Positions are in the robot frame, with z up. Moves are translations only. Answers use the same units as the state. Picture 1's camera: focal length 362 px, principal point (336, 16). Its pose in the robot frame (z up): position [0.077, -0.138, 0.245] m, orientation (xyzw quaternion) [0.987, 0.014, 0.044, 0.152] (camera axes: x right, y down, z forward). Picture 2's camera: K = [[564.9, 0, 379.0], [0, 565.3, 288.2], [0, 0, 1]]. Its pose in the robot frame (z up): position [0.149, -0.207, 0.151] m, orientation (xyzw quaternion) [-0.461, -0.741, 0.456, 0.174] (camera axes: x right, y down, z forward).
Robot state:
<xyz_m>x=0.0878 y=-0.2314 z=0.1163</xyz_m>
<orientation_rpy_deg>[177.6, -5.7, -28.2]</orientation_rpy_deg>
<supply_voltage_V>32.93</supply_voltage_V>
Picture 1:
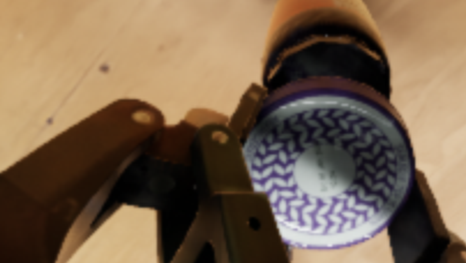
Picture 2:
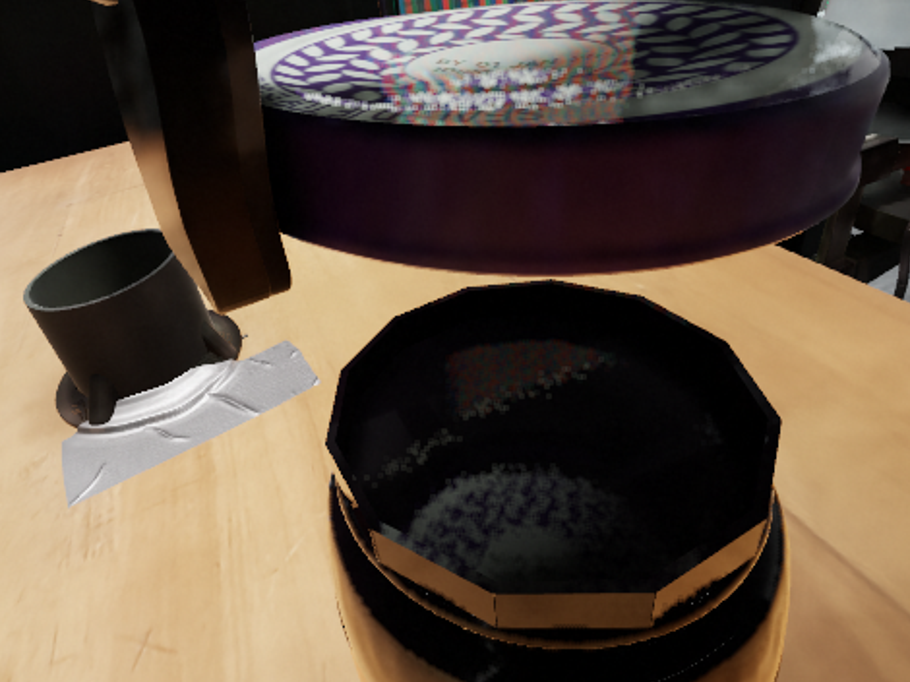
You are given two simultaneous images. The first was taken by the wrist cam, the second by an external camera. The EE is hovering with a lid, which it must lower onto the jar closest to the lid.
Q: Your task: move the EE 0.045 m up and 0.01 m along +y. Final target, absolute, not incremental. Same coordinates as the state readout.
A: x=0.0878 y=-0.2214 z=0.1613
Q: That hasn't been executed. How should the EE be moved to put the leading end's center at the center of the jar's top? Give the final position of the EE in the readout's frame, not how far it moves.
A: x=0.0918 y=-0.2275 z=0.0800
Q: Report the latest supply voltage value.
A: 32.93 V
